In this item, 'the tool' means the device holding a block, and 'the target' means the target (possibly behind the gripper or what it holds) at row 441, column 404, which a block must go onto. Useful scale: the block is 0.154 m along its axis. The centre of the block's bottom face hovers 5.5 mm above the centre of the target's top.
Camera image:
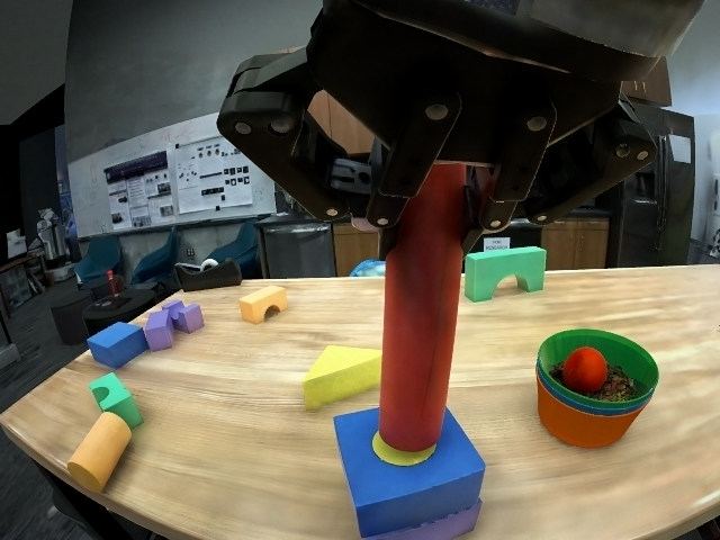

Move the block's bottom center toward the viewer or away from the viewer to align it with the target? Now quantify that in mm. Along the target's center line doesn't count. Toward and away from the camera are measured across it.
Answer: Toward, 3.5 mm

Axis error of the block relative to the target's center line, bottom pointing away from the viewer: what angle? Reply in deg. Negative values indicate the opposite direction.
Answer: -2

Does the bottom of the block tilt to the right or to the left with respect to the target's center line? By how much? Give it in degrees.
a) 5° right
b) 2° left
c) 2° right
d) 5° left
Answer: d

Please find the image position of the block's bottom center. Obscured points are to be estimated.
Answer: (409, 431)

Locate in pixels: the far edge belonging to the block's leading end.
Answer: (409, 412)

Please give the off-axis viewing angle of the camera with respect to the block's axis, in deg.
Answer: 48°

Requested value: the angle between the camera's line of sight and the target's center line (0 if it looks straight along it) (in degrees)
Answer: 43°

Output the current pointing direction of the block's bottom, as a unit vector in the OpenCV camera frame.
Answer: [-0.01, 0.97, 0.26]

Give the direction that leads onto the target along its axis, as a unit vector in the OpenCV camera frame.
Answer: [0.08, 0.95, 0.29]

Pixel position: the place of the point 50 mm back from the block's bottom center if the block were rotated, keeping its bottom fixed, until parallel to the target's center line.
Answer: (409, 363)

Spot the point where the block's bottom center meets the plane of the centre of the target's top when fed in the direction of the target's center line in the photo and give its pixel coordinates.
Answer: (409, 437)
